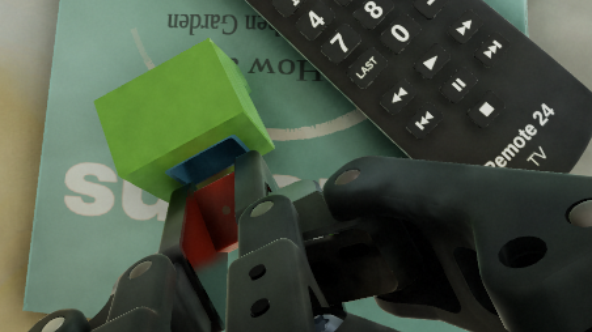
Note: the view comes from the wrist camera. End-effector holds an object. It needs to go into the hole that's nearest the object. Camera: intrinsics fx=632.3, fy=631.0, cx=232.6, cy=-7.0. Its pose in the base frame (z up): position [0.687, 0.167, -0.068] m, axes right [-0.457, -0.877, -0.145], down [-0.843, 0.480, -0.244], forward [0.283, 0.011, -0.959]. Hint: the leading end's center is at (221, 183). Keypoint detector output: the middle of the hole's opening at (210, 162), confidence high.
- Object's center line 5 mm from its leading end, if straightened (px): (228, 200)
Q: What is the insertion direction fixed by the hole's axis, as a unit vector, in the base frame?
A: [0.96, 0.00, -0.28]
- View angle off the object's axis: 79°
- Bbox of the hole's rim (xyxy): [168, 136, 249, 186]
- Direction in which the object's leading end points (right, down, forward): [-0.40, -0.81, 0.43]
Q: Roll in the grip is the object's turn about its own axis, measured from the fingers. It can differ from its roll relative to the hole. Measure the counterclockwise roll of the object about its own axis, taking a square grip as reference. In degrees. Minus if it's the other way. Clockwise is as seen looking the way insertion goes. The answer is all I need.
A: 0
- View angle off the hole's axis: 70°
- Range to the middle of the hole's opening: 17.4 cm
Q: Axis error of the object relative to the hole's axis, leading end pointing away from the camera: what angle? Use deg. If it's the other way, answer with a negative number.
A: -8
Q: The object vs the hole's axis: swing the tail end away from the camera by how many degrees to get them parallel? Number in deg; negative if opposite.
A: -8
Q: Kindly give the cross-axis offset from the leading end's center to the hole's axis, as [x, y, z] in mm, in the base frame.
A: [2.2, -1.0, 7.3]
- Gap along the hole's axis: 3.8 mm
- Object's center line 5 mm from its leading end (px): (228, 201)
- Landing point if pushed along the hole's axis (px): (215, 171)
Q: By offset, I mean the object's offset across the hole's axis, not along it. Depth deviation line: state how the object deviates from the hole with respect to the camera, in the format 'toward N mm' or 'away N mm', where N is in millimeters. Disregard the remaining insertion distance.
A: away 7.7 mm
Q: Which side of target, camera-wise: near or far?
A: Far.
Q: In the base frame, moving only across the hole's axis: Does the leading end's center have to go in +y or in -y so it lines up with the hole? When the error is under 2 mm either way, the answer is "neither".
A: neither
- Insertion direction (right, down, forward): [-0.40, -0.74, 0.54]
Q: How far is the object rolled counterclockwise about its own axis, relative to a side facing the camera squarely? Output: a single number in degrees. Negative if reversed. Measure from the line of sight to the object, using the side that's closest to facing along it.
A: 10
